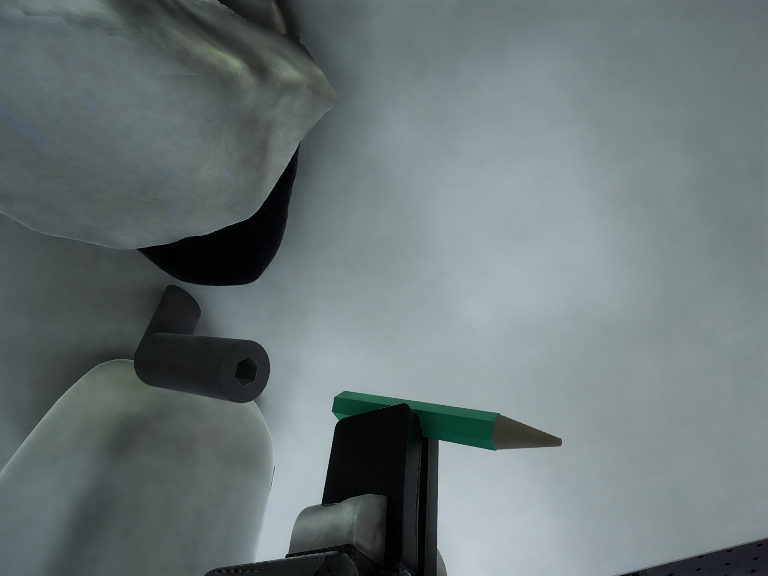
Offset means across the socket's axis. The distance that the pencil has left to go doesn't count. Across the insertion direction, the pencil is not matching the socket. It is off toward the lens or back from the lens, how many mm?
Back from the lens, 6.6 mm.

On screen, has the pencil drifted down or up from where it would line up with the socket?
Down

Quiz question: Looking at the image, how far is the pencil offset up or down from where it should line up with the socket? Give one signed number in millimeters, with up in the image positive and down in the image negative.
-5.5 mm
